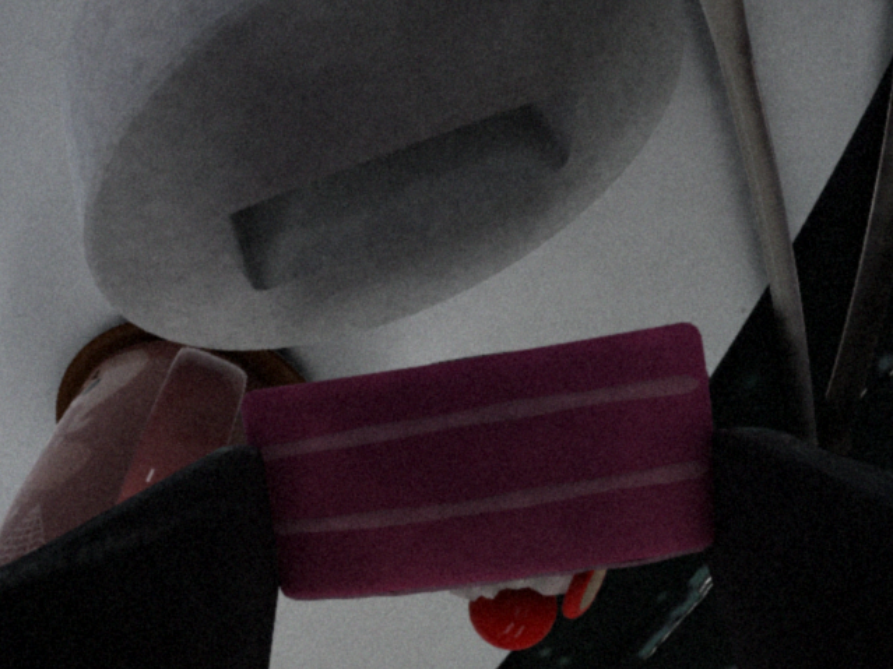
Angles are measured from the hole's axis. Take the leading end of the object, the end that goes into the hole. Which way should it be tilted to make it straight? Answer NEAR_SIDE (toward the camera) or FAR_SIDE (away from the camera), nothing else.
FAR_SIDE

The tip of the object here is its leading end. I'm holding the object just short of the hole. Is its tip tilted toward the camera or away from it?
Toward the camera.

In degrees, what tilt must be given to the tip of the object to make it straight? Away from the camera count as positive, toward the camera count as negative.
+13°

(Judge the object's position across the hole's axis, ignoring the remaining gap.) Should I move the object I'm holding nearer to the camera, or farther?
I should move it farther.

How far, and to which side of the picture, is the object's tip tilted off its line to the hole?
18° to the right

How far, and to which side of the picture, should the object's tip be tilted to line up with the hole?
18° to the left

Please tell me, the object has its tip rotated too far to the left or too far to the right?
Too far to the right.

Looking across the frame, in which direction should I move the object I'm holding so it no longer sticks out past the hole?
To the right.

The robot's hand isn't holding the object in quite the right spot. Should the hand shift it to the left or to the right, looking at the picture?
It should shift it to the right.
